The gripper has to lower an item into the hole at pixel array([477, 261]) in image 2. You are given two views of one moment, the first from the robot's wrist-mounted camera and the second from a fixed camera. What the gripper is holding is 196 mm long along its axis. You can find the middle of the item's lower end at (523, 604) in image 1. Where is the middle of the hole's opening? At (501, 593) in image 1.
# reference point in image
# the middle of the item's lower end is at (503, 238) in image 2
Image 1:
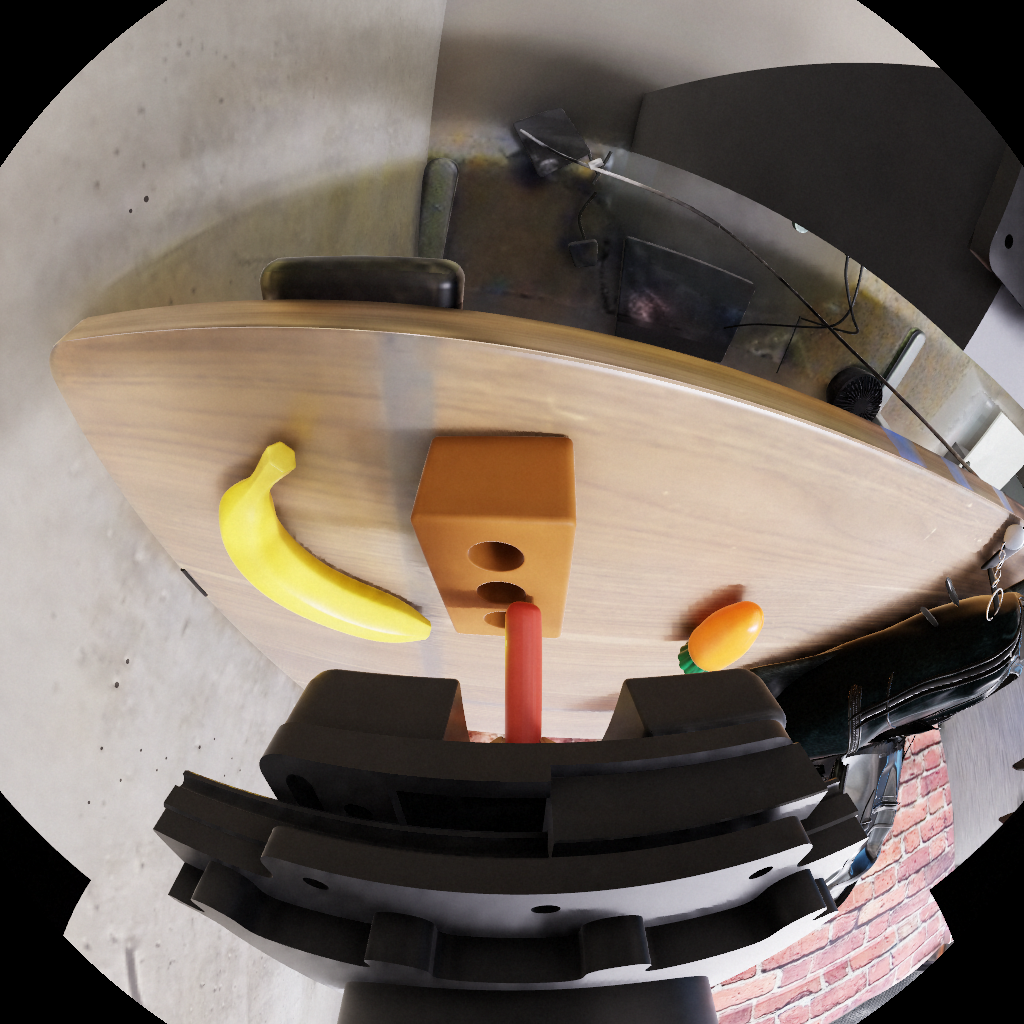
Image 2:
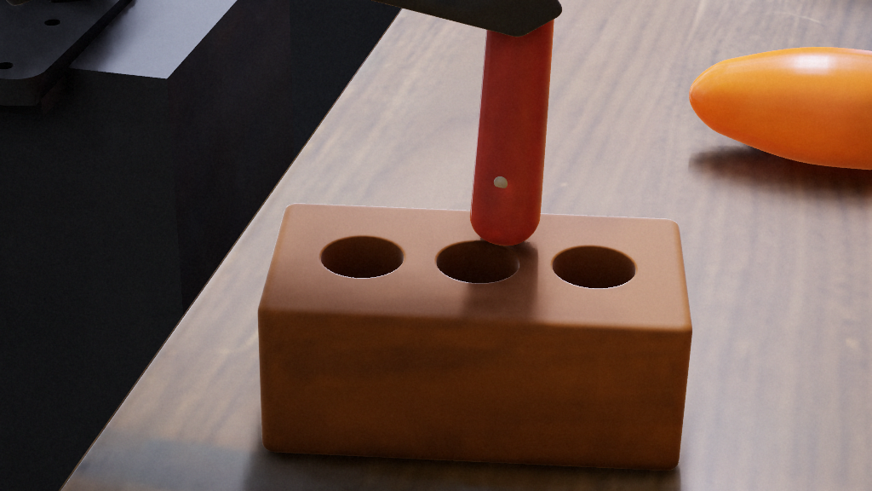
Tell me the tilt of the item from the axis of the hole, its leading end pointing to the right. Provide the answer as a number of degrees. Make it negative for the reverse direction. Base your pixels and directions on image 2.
-1
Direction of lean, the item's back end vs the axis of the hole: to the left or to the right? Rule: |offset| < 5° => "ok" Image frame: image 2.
ok
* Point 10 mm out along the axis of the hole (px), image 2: (478, 225)
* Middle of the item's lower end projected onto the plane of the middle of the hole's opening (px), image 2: (503, 244)
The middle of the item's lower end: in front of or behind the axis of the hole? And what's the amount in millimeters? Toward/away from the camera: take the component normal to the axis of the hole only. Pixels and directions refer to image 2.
Behind, 9 mm
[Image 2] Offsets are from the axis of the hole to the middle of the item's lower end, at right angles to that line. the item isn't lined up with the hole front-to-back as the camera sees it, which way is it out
back, away from the camera
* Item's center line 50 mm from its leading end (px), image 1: (512, 723)
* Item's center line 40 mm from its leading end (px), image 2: (512, 90)
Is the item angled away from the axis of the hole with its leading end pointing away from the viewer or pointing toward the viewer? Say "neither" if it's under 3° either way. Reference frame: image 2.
neither
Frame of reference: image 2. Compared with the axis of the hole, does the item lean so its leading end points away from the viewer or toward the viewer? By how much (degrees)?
Away, 1°
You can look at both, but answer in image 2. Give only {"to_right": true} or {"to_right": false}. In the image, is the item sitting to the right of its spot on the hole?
{"to_right": true}
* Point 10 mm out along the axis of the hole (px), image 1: (499, 615)
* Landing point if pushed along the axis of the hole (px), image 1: (523, 600)
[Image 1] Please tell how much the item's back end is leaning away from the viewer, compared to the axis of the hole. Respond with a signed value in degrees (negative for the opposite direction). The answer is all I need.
1
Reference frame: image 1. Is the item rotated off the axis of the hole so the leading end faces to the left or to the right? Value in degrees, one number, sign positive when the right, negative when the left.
1
